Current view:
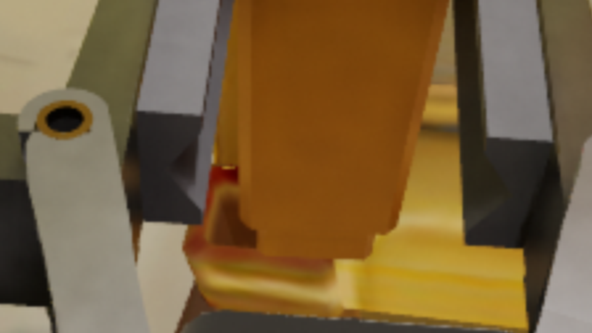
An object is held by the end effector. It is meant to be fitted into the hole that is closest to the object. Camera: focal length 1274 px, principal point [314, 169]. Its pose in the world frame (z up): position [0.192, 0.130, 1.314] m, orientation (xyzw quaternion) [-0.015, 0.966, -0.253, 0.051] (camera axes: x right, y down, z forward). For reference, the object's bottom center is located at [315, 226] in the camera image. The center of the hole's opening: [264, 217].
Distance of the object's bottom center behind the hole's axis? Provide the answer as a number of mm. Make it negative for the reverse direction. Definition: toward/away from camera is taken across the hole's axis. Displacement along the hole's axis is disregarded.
-8.0

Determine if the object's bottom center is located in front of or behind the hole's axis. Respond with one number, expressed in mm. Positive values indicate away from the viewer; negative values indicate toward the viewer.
-8.0

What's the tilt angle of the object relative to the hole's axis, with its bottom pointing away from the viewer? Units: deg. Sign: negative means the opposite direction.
2

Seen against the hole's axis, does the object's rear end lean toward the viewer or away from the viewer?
Toward

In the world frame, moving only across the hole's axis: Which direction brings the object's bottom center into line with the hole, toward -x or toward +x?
+x

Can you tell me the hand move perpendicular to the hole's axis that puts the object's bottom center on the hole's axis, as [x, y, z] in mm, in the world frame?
[12.6, -4.8, 0.0]

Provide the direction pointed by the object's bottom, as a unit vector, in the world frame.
[0.14, 0.00, -0.99]

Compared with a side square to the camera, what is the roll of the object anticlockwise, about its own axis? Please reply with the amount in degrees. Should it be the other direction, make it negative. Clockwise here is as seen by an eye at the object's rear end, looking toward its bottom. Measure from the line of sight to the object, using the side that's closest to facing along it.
4

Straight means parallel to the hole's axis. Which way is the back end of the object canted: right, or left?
It's canted right.

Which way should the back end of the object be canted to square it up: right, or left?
It should be canted left.

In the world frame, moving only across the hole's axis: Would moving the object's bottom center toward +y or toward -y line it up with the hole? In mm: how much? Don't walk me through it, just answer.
4.8 mm -y

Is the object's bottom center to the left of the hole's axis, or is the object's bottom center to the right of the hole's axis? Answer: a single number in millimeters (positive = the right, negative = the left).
10.9

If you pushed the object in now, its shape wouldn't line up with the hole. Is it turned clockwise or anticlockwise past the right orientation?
It's turned anticlockwise past it.

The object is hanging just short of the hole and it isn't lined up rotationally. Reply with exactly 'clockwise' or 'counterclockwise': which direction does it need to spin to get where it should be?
clockwise
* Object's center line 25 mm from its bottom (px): [320, 174]
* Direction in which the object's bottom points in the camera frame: [-0.05, 0.48, 0.87]
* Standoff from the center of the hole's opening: 4.9 mm
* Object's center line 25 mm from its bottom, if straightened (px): [304, 173]
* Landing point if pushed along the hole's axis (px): [317, 235]
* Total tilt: 8 degrees
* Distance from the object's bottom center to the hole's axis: 13.5 mm
